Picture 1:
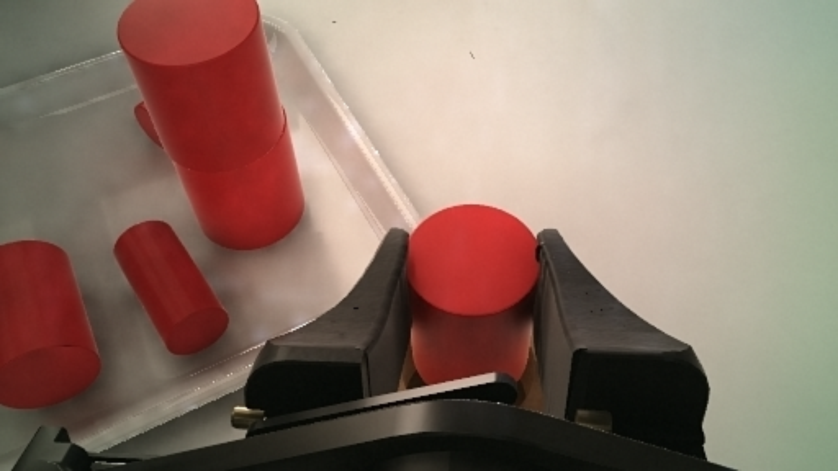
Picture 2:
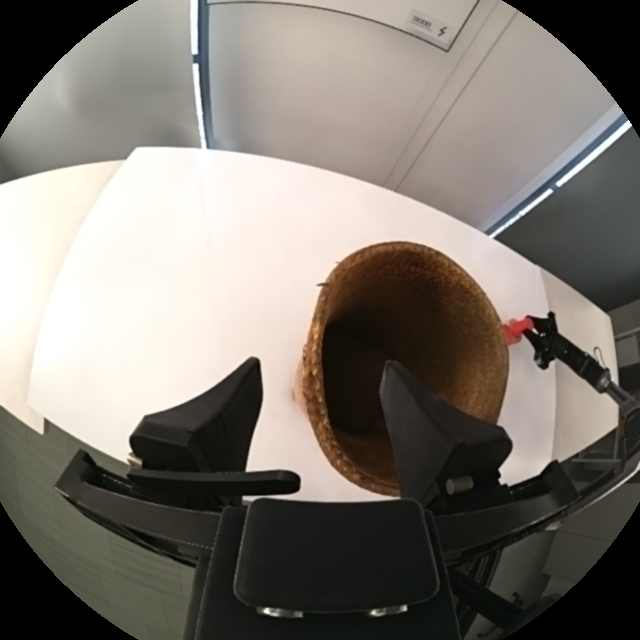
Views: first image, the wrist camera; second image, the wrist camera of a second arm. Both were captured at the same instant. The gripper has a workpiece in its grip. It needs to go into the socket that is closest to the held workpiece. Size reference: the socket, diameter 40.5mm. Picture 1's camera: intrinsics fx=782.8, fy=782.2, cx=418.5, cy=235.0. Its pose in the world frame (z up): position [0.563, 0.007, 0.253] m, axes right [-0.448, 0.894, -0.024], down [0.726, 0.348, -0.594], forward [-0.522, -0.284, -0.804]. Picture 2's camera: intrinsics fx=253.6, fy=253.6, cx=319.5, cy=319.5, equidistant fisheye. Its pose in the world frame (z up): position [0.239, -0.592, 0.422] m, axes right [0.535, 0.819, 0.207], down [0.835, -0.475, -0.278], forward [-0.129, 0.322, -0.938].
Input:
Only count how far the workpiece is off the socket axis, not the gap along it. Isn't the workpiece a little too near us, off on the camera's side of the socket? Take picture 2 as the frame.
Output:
Yes
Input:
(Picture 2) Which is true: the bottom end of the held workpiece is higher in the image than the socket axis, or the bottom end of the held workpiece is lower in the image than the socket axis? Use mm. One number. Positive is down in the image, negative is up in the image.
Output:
-3.0
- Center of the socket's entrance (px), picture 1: x=467, y=363
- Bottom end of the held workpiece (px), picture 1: x=470, y=349
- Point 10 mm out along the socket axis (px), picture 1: x=468, y=347
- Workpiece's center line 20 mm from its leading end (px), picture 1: x=470, y=315
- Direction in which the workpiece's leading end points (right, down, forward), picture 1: [0.04, 0.60, 0.80]
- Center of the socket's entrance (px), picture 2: x=515, y=330
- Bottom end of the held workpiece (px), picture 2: x=515, y=329
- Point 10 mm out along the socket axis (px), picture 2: x=518, y=329
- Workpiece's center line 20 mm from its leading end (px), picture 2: x=521, y=327
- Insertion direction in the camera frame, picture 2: [-0.21, 0.28, 0.94]
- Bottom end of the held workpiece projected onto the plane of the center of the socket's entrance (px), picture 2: x=515, y=329
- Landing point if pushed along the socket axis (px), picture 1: x=469, y=352
